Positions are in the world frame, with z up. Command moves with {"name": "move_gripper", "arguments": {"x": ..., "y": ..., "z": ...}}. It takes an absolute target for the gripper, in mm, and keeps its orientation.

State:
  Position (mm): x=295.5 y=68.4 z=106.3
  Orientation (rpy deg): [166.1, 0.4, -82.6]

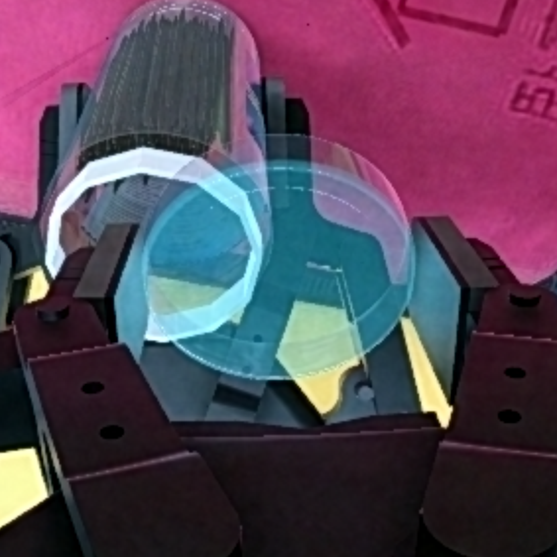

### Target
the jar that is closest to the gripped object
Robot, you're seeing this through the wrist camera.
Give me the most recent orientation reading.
[166.1, 0.4, -82.6]
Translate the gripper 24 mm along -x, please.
{"name": "move_gripper", "arguments": {"x": 271.5, "y": 68.4, "z": 106.3}}
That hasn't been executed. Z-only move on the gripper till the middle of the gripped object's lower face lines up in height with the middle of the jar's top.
{"name": "move_gripper", "arguments": {"x": 295.5, "y": 68.4, "z": 100.6}}
